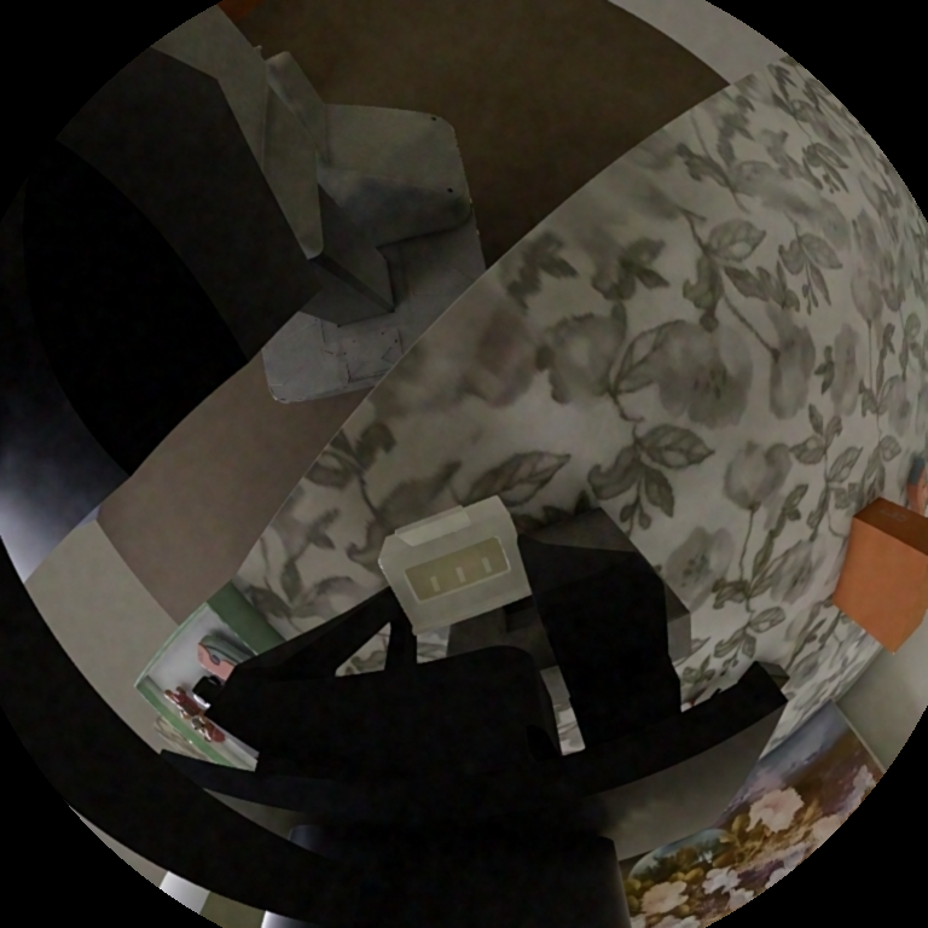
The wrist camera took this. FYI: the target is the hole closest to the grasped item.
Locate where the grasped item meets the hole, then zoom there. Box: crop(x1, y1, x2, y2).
crop(250, 360, 750, 860)
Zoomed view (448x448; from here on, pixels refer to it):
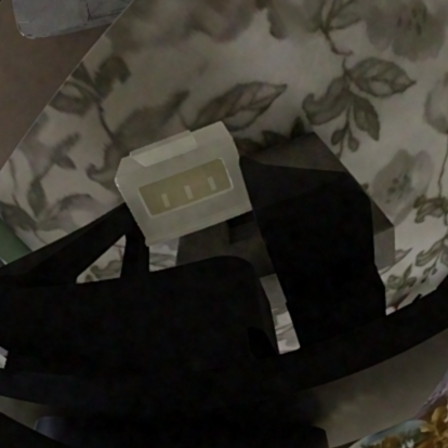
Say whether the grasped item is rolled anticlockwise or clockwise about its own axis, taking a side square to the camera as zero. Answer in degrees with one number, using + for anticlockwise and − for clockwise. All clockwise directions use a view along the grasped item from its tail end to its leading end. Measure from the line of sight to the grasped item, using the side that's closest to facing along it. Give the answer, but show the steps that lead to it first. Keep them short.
Across its leading end, its midline runs from (148, 231) to (250, 194)
Square to the camera, that would run from (148, 235) to (248, 192)
So it's rolled about 7° clockwise
Final answer: -7
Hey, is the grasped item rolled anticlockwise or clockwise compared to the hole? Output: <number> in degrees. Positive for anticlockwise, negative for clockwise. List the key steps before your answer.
Across its leading end, its midline runs from (148, 231) to (250, 194)
Matched to the hole, that would run from (148, 227) to (252, 198)
So it's rolled about 8° anticlockwise
Final answer: 8
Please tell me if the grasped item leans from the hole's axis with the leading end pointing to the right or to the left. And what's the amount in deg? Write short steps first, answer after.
Leading end at (198, 214)
30 mm back along its center line: (173, 156)
If it were straight, that would be at (172, 156)
The difference has a component of 0.7 px to the right
At about 2.45 px/mm, that's 0.7 / 2.45 = 0.3 mm
Its tail end leans asin(0.3 / 30) = 1° that way, so its leading end points to the left
Final answer: Left, 1°
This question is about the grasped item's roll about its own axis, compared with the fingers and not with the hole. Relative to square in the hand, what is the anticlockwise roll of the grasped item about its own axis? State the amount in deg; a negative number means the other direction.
8
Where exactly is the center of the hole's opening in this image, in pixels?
(275, 209)
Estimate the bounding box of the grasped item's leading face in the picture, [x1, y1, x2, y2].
[146, 183, 257, 247]
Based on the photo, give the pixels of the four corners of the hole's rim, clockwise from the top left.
(220, 210), (320, 175), (340, 205), (221, 246)
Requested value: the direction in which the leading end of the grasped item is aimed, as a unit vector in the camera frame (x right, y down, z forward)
[0.35, 0.92, 0.19]
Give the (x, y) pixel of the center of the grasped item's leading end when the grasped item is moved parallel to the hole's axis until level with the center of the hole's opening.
(208, 235)
